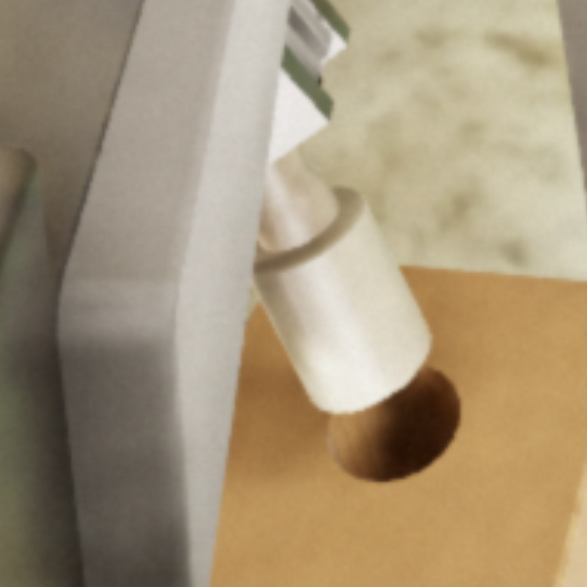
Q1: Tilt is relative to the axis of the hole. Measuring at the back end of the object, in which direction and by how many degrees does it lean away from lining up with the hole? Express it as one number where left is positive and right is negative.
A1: +6.6°
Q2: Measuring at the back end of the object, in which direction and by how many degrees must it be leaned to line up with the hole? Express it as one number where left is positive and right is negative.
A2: -6.6°
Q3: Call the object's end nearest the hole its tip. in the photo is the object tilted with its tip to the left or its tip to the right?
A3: right
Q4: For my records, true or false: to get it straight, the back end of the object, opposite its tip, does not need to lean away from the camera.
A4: True
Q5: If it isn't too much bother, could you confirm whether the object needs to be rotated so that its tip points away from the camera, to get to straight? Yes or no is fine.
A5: Yes
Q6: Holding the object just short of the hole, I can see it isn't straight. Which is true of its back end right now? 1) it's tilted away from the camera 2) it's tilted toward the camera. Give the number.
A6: 1
